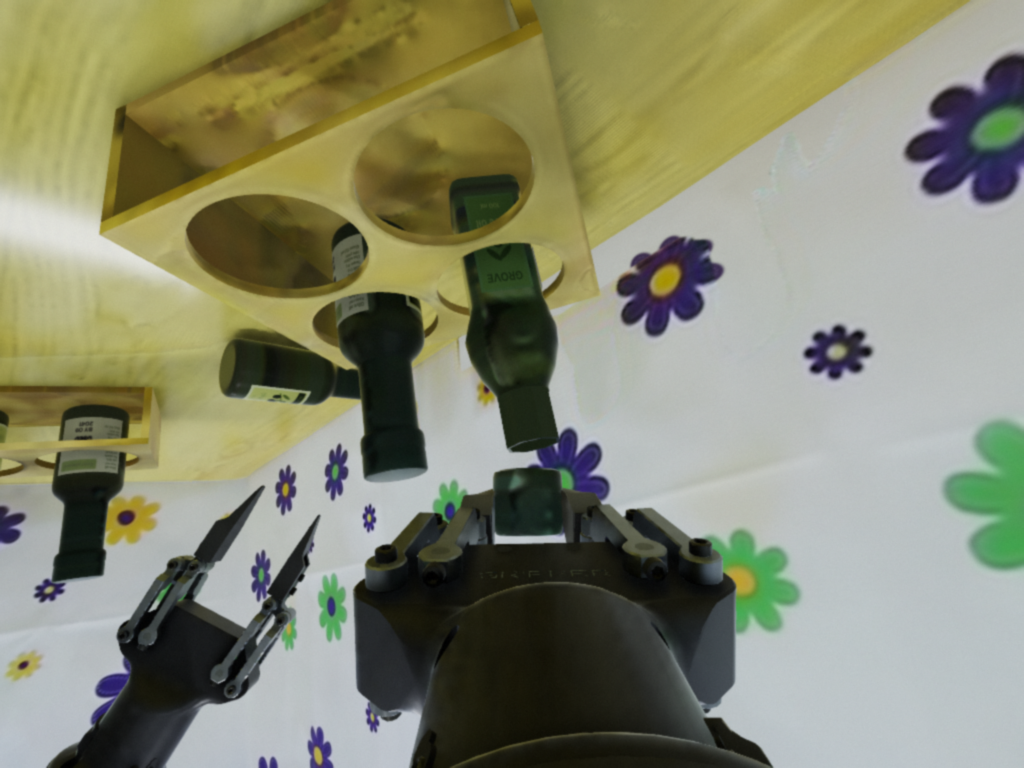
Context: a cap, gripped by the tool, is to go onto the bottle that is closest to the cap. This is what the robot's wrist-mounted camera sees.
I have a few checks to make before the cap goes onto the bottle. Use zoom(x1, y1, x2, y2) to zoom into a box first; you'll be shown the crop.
zoom(450, 370, 620, 540)
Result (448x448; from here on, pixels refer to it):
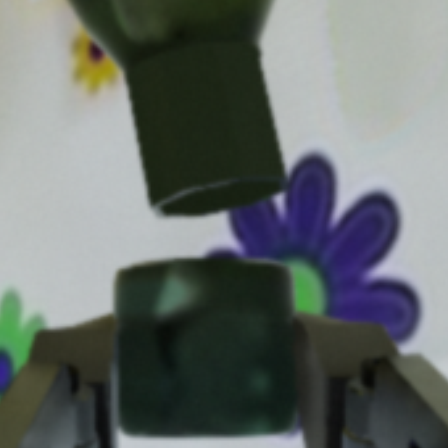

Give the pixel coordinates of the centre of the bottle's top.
[221, 198]

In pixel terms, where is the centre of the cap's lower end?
[203, 264]

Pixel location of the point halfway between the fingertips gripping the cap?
[202, 327]

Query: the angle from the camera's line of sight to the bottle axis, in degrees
78°

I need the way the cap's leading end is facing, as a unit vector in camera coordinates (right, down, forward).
[-0.02, -0.96, 0.27]

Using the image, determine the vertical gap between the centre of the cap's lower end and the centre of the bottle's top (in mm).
11 mm

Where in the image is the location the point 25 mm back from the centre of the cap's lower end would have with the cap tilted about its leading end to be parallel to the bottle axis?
[232, 409]

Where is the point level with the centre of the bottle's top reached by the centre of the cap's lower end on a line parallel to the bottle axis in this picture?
[191, 205]

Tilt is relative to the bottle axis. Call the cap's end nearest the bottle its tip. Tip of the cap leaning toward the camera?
Yes

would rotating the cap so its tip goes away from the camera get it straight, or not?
yes

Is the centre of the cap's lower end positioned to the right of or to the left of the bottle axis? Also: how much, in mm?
Left, 5 mm

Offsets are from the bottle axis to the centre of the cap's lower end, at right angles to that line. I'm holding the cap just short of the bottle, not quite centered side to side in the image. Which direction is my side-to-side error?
Leftward.

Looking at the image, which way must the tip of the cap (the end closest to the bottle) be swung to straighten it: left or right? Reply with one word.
left

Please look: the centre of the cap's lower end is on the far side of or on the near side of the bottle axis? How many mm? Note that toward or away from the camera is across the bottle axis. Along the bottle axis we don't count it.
Can't tell exactly from this view: probably between 7 mm to the near side and 3 mm to the far side. I'd look again from closer, or from another side.
